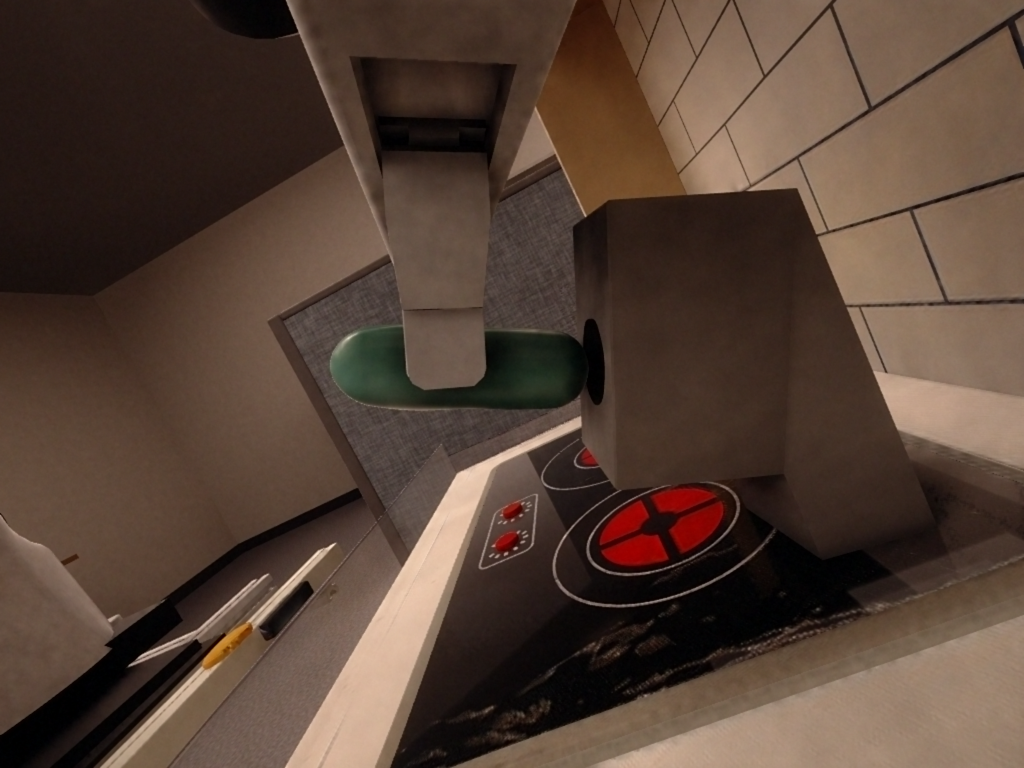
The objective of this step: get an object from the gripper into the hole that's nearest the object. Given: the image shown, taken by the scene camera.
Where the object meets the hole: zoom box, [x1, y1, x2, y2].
[320, 160, 720, 560]
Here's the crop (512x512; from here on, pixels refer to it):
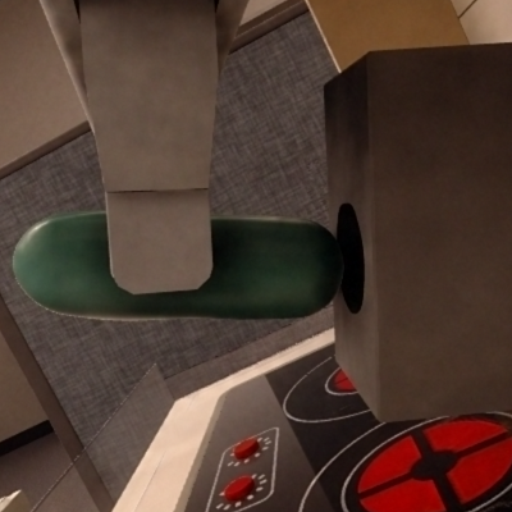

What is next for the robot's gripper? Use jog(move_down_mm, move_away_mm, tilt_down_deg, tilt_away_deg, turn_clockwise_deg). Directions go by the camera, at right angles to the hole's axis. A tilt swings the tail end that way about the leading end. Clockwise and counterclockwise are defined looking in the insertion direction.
jog(-2.4, -4.3, 5, 6, 0)
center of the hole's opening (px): [349, 256]
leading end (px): [341, 267]
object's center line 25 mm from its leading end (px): [234, 266]
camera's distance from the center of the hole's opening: 13.4 cm
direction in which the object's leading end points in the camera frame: [0.99, 0.01, 0.16]
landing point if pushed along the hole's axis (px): [345, 267]
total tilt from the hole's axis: 8 degrees
